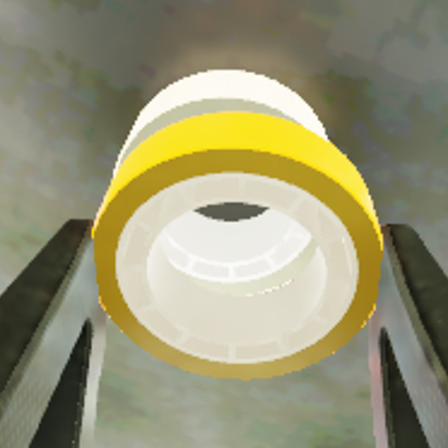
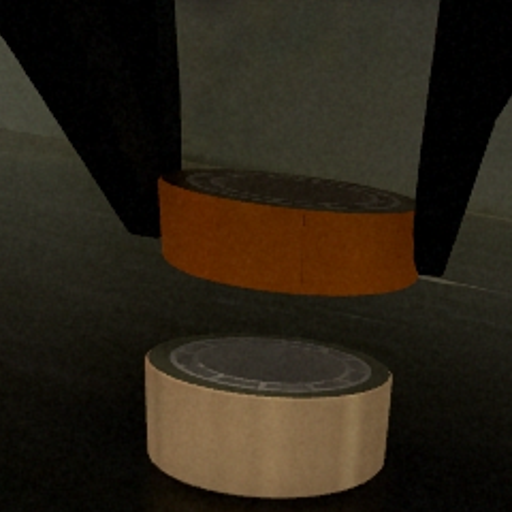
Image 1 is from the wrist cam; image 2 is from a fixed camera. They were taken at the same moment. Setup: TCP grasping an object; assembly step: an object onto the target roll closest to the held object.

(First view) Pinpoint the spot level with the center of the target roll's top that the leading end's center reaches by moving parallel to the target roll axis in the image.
(240, 188)
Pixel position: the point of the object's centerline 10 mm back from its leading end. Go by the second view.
(296, 203)
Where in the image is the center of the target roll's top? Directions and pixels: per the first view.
(226, 203)
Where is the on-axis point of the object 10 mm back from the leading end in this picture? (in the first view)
(236, 268)
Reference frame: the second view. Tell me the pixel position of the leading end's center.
(295, 263)
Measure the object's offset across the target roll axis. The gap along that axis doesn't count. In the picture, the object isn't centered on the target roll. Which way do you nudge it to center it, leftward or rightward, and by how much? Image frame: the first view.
Leftward, 2 mm
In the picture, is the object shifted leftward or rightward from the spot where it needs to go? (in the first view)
It's shifted rightward.
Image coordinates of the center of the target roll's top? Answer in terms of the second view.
(274, 362)
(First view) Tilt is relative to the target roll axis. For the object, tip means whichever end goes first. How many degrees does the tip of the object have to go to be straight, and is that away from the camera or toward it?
3.9°, away from the camera
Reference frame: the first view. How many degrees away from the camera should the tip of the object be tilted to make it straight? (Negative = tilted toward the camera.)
3.9°
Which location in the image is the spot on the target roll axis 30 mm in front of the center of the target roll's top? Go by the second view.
(280, 183)
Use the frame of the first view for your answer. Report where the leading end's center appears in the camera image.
(238, 233)
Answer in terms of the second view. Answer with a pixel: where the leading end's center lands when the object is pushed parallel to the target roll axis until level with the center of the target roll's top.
(291, 359)
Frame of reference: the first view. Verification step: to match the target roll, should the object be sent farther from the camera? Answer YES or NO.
YES
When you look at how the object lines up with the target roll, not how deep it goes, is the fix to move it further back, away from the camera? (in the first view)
Yes
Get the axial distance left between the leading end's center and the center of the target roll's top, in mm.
17
